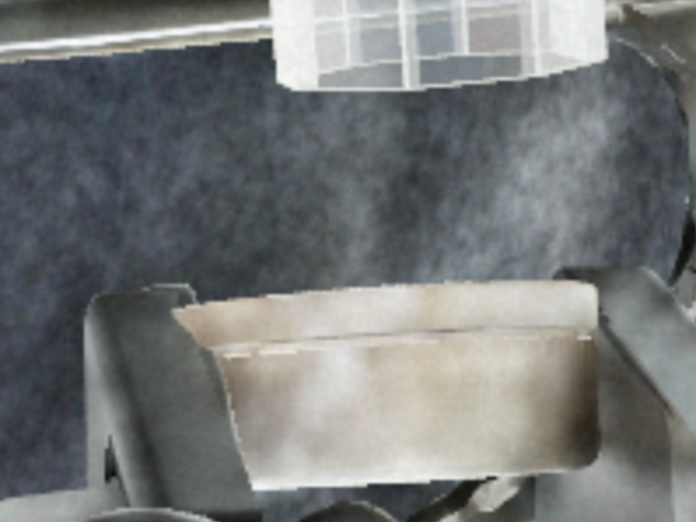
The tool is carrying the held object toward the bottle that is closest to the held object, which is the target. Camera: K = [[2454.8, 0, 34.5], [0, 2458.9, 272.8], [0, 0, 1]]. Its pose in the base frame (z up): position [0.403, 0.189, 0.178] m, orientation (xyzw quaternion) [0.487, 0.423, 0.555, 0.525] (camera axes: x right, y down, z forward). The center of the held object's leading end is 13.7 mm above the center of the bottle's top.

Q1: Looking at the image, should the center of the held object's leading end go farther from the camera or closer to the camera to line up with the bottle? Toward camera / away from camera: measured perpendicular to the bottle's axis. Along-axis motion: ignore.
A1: Farther
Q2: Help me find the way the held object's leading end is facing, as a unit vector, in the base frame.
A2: [0.24, 0.03, -0.97]
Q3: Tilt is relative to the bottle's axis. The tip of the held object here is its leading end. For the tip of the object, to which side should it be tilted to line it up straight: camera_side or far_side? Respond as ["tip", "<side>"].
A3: ["tip", "camera_side"]
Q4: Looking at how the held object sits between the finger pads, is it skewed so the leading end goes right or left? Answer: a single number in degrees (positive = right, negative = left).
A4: -1
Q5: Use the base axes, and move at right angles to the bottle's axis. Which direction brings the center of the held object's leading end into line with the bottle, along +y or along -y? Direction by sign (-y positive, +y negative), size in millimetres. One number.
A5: -7
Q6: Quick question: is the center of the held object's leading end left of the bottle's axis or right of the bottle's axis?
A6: Left
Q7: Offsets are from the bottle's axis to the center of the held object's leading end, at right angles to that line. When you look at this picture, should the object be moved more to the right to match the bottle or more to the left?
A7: right
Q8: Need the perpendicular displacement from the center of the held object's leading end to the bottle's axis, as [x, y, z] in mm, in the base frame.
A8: [12.2, 6.7, 0.0]
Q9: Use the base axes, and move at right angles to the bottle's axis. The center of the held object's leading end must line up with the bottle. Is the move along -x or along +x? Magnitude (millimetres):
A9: 12 mm +x
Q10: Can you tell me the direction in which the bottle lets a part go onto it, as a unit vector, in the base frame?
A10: [0.00, 0.00, -1.00]
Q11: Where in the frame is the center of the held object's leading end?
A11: (377, 300)
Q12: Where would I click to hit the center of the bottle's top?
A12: (438, 70)
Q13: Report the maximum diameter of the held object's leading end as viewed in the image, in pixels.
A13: 430
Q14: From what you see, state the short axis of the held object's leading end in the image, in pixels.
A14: 25
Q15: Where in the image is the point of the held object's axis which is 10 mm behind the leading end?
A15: (388, 450)
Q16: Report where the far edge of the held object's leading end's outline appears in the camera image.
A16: (381, 311)
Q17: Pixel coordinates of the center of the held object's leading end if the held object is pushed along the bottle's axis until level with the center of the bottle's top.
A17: (362, 96)
